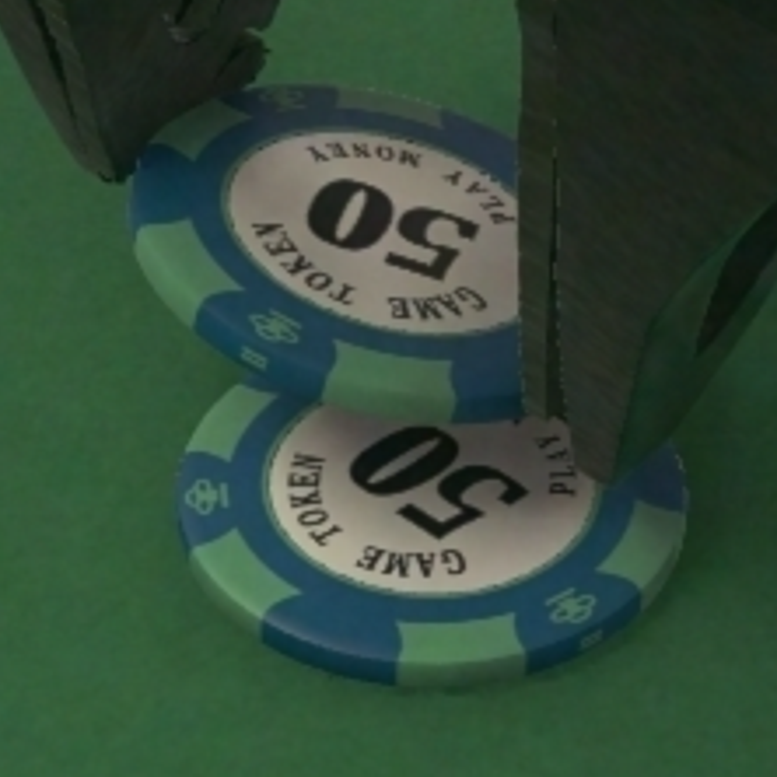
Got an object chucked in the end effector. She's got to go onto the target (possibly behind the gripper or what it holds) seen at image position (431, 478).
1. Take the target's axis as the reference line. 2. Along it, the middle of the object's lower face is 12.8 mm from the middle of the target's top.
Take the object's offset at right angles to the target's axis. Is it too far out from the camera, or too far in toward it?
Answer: Too far out from the camera, 10.9 mm.

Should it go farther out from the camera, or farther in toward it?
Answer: Farther in toward the camera, 10.9 mm.

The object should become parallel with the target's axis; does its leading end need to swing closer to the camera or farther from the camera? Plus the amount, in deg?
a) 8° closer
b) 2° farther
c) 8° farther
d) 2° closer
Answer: b

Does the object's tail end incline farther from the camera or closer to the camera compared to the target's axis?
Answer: farther

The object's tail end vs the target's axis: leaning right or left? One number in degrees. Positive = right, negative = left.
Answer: +14
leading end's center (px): [381, 262]
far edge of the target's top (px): [429, 316]
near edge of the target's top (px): [434, 663]
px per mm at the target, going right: 12.9
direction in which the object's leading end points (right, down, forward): [-0.27, 0.74, 0.62]
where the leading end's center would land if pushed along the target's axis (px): [383, 388]
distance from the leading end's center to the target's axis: 11.5 mm
